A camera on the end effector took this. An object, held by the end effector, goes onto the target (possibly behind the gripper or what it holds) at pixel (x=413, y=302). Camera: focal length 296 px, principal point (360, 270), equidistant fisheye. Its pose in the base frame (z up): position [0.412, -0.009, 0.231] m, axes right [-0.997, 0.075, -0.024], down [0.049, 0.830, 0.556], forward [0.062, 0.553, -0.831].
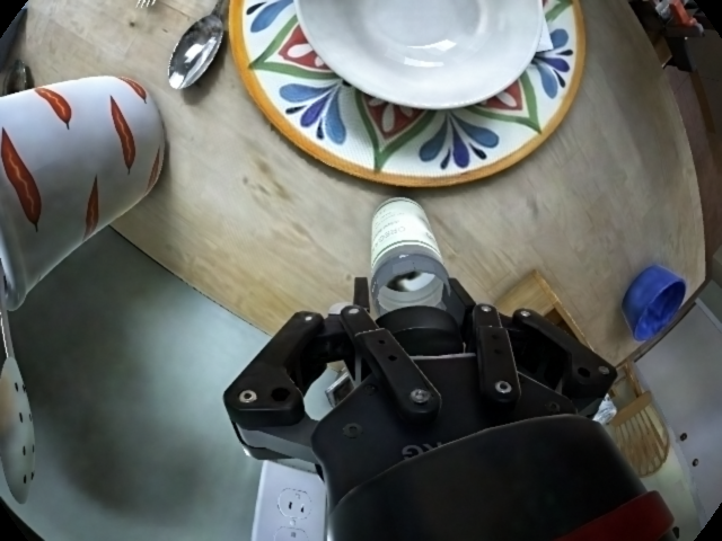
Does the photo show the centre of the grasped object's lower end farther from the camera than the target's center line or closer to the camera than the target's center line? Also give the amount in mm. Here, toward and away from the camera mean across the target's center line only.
farther, 8.7 mm

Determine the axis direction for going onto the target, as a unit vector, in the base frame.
[0.00, 0.00, -1.00]

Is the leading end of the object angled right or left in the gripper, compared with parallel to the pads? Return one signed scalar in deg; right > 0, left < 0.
0

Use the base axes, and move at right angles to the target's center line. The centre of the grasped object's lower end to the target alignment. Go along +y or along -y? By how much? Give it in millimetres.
-y, 9.2 mm

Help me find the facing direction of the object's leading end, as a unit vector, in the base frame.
[0.03, -0.08, -1.00]

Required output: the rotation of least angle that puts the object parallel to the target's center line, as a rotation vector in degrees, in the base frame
[5, 2, 0]

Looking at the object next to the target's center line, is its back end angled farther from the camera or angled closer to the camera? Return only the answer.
farther

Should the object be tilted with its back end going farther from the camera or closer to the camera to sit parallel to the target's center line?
closer

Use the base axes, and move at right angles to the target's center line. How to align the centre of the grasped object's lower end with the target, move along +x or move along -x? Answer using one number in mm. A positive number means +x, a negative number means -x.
-2.4

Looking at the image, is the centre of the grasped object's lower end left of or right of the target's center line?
left

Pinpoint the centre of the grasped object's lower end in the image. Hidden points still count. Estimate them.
(412, 338)

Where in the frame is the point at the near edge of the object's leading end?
(406, 306)

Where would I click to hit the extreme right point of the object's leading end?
(458, 329)

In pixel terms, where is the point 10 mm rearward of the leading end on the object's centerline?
(414, 354)

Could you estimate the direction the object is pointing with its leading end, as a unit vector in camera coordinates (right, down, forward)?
[-0.02, -0.62, 0.78]

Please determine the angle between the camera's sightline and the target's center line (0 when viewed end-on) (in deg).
41 deg

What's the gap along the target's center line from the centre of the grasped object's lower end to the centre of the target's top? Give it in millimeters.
18.9 mm

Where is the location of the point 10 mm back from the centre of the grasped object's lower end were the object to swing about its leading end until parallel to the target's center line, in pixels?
(414, 353)

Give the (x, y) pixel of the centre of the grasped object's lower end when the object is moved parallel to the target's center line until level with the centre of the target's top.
(408, 314)

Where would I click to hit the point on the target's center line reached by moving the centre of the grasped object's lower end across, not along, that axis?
(417, 326)
